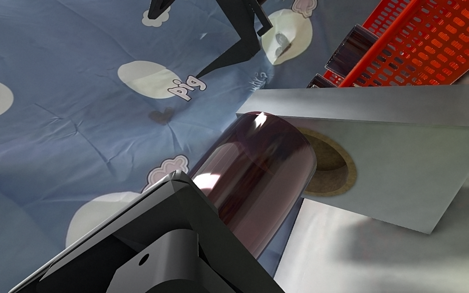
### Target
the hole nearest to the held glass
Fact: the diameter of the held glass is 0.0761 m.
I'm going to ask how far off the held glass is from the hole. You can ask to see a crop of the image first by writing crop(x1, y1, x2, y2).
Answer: crop(170, 53, 410, 293)
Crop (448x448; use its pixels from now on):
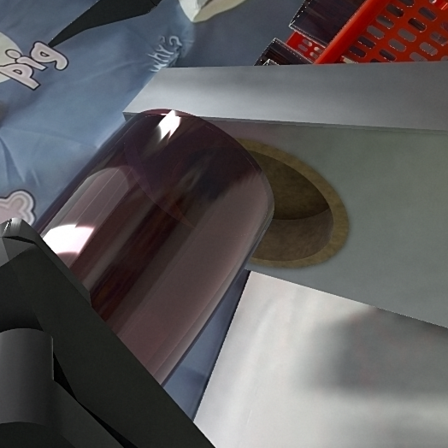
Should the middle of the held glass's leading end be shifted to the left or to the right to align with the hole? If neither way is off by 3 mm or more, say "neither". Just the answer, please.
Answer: right
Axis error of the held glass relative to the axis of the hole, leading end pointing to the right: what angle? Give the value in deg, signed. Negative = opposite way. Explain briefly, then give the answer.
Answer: Leading end at (188, 180)
50 mm back along its center line: (123, 265)
If it were straight, that would be at (134, 270)
The difference has a component of 12.5 px to the left
At about 2.65 px/mm, that's 12.5 / 2.65 = 4.7 mm
Its rear end leans asin(4.7 / 50) = 5° that way, so its leading end points to the right
=> 5
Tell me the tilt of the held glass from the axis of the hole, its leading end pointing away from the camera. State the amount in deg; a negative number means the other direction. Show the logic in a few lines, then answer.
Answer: If it were straight, the held glass would be seen about 52° from end-on
It's seen about 55° from end-on
Its rear end leans 55 - 52 = 3° further from the camera, so its leading end points nearer to the camera
=> -3
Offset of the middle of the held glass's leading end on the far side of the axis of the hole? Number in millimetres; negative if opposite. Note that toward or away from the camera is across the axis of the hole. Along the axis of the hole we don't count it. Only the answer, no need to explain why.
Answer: -17.8
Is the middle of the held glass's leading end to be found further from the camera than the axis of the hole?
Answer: no
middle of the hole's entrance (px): (243, 209)
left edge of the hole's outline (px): (172, 173)
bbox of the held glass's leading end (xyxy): [120, 108, 274, 240]
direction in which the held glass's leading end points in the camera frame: [0.59, -0.64, 0.49]
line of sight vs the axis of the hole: 52 deg
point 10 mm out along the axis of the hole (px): (236, 224)
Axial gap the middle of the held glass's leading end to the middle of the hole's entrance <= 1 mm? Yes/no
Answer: no
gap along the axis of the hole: 13.2 mm
